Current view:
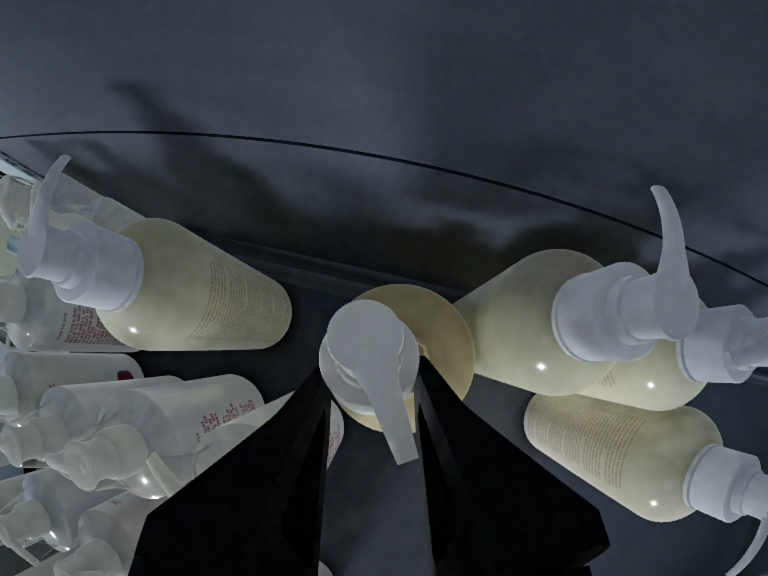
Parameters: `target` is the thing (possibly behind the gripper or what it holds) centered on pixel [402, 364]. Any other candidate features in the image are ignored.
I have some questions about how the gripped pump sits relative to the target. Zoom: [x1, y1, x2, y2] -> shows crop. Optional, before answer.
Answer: [310, 280, 510, 480]
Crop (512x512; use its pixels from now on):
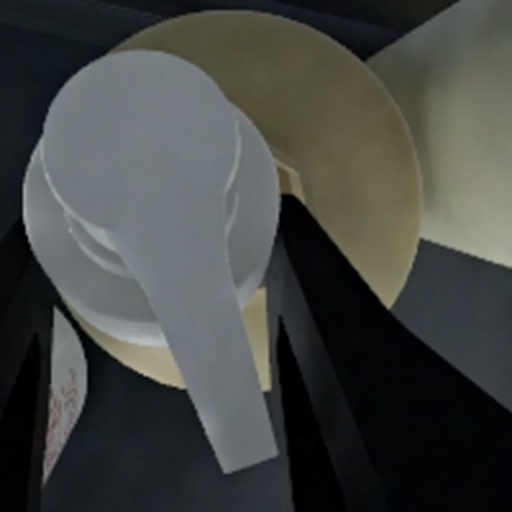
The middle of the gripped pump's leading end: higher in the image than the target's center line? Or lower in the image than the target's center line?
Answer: Lower
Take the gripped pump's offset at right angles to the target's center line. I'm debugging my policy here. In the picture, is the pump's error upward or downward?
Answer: Downward
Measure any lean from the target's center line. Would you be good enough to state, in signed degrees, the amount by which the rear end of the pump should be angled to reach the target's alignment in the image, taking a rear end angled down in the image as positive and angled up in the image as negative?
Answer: +17°
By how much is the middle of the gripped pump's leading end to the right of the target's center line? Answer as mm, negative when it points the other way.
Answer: -10.8
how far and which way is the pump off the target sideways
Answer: 10.8 mm left
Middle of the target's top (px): (237, 215)
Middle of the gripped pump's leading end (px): (158, 234)
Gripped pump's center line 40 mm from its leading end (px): (138, 138)
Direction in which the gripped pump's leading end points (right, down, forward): [0.01, 0.44, 0.90]
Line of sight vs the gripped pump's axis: 13°
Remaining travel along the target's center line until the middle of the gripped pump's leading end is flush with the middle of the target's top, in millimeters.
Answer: Unclear when looking along the axis: probably 4 to 18 mm. A look from the side would help.
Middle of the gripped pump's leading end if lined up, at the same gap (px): (241, 220)
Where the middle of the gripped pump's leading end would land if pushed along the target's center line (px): (162, 227)
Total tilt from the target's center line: 17°
